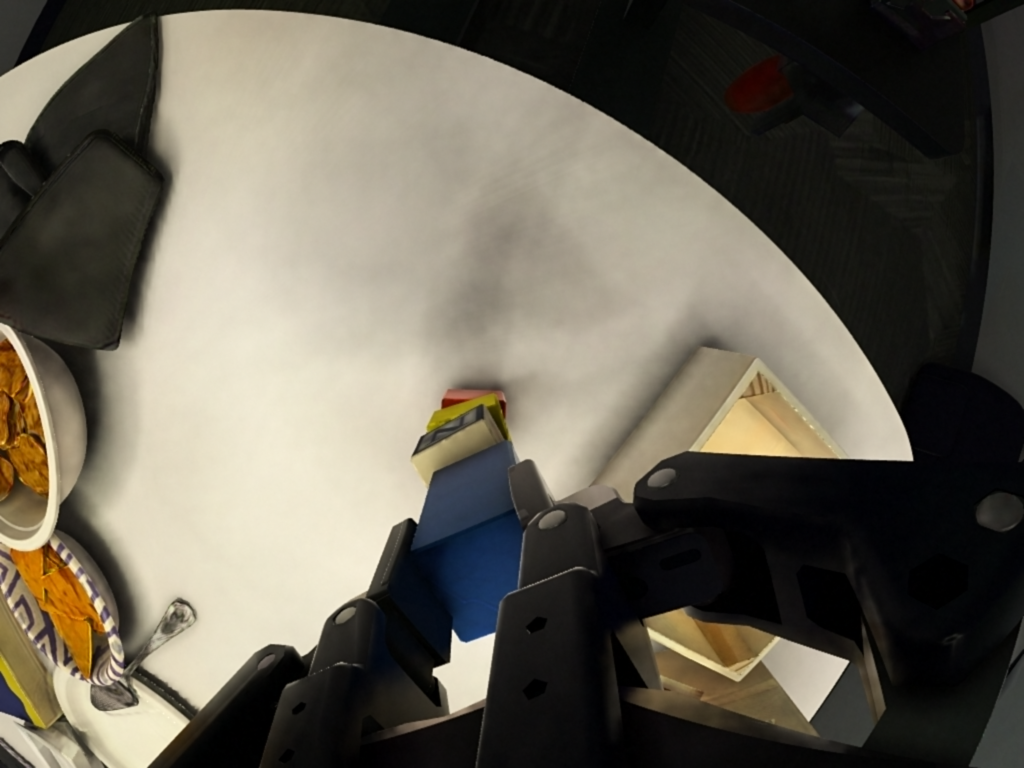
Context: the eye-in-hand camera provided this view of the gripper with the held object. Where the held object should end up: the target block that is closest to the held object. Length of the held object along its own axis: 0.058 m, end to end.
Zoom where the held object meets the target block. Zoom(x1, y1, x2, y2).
zoom(310, 370, 620, 680)
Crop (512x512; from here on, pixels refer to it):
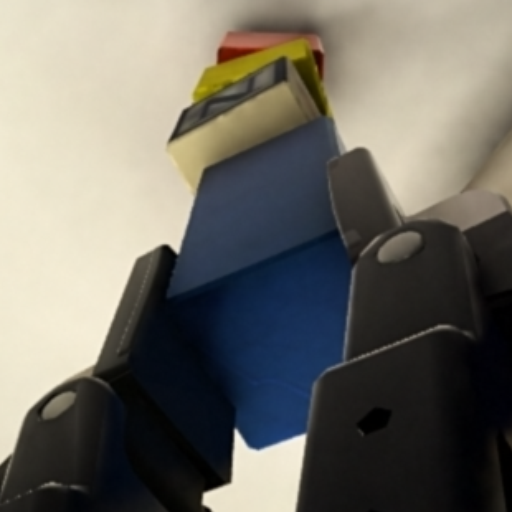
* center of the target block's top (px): [259, 174]
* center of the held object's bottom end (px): [293, 202]
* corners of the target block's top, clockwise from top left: [161, 145], [287, 78], [356, 200], [233, 262]
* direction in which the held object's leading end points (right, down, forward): [-0.06, -0.14, 0.99]
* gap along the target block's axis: 1.3 mm
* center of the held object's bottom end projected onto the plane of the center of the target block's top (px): [293, 199]

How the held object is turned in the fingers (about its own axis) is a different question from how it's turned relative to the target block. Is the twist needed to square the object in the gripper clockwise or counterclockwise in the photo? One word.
counterclockwise

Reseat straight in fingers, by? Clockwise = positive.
-3.7°

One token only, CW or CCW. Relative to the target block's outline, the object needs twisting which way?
CCW

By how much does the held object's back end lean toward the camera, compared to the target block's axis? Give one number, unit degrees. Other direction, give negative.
0.0

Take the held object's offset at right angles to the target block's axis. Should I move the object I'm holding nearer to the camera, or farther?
I should move it nearer.

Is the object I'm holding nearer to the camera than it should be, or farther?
It's farther than it should be.
